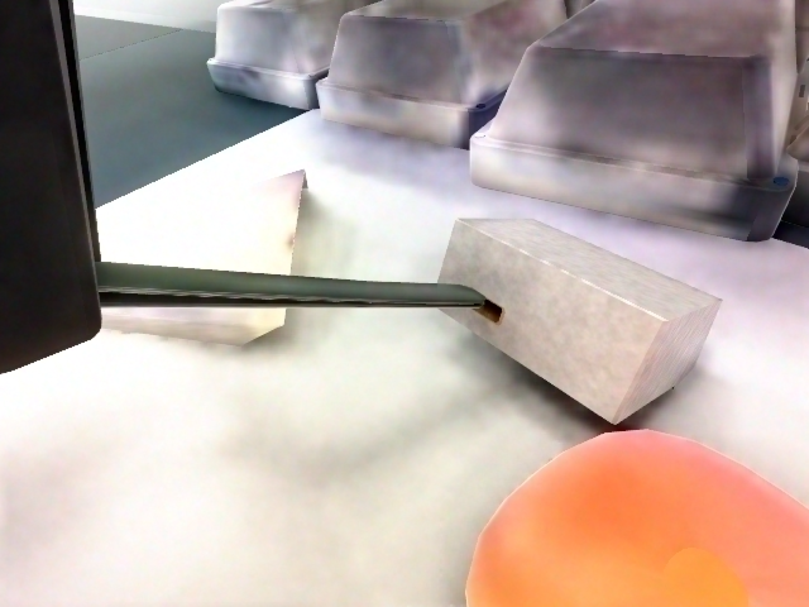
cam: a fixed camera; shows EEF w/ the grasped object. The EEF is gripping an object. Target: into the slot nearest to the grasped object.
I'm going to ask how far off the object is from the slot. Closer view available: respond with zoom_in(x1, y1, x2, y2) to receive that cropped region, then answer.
zoom_in(340, 180, 550, 390)
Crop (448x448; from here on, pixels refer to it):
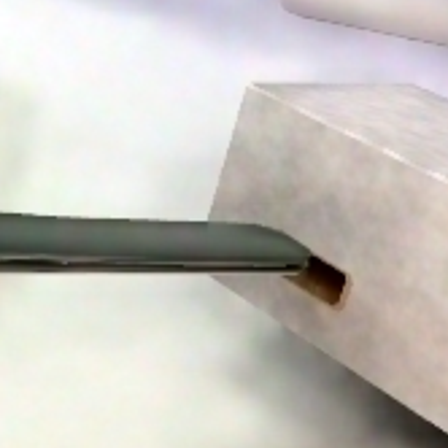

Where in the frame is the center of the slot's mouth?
[301, 267]

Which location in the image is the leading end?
[293, 248]

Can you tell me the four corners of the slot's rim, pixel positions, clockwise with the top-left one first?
[268, 228], [348, 275], [336, 308], [258, 259]

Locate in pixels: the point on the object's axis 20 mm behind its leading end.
[133, 242]

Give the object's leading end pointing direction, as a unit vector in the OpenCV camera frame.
[0.86, 0.02, 0.51]

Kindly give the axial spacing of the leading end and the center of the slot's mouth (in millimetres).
3.0

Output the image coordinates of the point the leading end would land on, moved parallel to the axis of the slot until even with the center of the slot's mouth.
[310, 245]

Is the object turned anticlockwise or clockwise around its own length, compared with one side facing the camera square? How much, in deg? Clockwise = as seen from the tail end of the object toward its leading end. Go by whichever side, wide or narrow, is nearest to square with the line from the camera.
21° clockwise

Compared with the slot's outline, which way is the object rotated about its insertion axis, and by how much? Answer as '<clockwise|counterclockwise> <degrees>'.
counterclockwise 4

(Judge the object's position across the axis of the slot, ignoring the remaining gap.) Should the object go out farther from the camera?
Yes

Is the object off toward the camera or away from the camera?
toward the camera

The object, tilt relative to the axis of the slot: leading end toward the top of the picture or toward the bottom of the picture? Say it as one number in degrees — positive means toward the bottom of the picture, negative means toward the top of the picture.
10

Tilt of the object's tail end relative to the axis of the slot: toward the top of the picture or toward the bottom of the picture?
Up

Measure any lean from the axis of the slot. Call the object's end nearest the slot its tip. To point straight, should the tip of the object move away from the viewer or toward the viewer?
away
